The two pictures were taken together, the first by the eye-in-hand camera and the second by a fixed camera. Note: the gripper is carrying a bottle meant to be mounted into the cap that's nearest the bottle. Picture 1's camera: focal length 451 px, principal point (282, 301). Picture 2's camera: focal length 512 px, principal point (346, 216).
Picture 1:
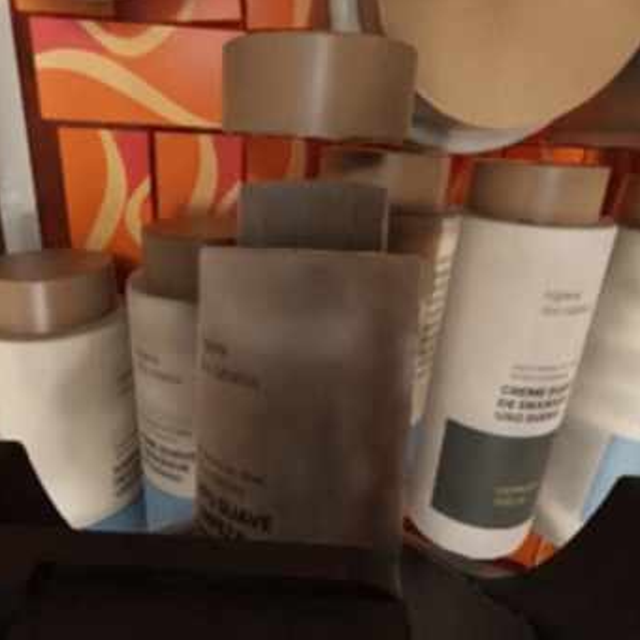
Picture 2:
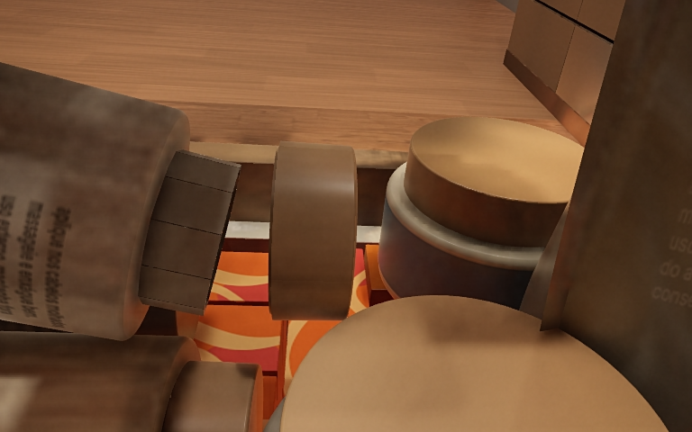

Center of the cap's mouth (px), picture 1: (314, 138)
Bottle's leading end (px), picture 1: (313, 190)
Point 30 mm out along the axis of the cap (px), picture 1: (306, 256)
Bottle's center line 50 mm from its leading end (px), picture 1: (304, 375)
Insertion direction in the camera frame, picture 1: [0.04, -0.94, -0.33]
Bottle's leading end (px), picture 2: (223, 239)
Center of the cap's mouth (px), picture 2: (274, 230)
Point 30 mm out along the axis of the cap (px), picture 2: (155, 225)
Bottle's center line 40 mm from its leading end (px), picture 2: (58, 202)
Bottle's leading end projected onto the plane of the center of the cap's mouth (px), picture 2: (274, 241)
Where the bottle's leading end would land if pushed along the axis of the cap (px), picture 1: (316, 138)
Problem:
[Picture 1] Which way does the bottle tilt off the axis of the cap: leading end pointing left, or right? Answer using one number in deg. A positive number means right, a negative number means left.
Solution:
-1.0
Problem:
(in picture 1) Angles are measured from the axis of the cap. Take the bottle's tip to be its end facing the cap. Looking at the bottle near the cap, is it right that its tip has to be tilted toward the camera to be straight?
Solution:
Yes
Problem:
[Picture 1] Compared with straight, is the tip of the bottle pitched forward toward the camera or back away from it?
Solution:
The tip is pitched back away from the camera.
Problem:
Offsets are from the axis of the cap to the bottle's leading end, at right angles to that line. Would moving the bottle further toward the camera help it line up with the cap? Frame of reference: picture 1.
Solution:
Yes
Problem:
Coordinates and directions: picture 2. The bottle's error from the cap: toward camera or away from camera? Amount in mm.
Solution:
Away from camera, 0.8 mm.
